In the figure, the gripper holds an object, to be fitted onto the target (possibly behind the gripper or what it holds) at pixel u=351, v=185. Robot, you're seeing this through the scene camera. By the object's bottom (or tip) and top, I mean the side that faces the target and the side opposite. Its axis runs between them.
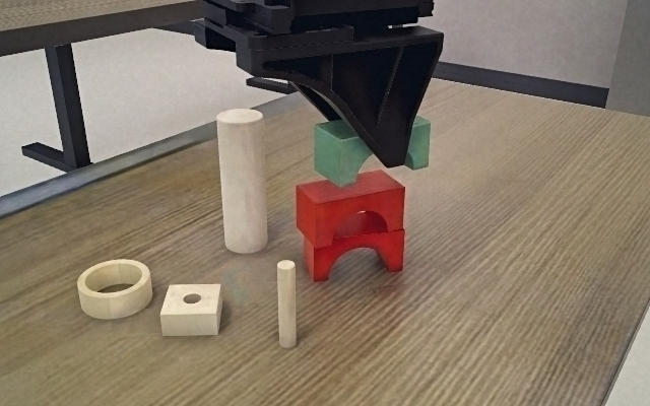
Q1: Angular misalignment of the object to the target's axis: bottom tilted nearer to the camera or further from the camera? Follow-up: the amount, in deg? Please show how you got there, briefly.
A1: Bottom at (371, 168)
10 mm back along its center line: (372, 152)
If it were straight, that would be at (372, 152)
The difference has a component of 0.0 px further from the camera
At about 0.63 px/mm, that's 0.0 / 0.63 = 0.0 mm
Its top leans asin(0.0 / 10) = 0° that way
Answer: 0 deg
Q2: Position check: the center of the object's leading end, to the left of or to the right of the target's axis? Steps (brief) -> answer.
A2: Bottom at (371, 168), target at (351, 185)
Gap along the axis ≈ 12.7 mm
Pushed straight on, it lands at (370, 188)
Its miss has a component of 19.9 px to the right
Scale that way ≈ 1.68 px/mm
Offset = 19.9 / 1.68 = 11.8 mm
Answer: Right
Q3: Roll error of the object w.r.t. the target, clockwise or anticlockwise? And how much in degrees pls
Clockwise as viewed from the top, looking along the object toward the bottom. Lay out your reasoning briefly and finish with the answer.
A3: Across its bottom, its midline runs from (326, 179) to (413, 159)
Matched to the target, that would run from (324, 178) to (415, 160)
So it's rolled about 4° anticlockwise
Answer: 4 deg anticlockwise
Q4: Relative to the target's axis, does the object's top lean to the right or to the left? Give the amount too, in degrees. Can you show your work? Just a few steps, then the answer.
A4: Bottom at (371, 168)
10 mm back along its center line: (372, 152)
If it were straight, that would be at (372, 152)
The difference has a component of 0.3 px to the left
At about 1.74 px/mm, that's 0.3 / 1.74 = 0.2 mm
Its top leans asin(0.2 / 10) = 1° that way, so its bottom points to the right
Answer: 1 deg left
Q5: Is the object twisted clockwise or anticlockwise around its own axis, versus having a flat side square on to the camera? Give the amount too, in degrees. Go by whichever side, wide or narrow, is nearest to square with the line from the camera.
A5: 34 deg anticlockwise
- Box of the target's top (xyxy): [294, 168, 407, 204]
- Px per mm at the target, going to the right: 1.7
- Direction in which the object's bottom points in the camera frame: [0.01, 0.90, 0.43]
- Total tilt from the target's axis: 1 deg
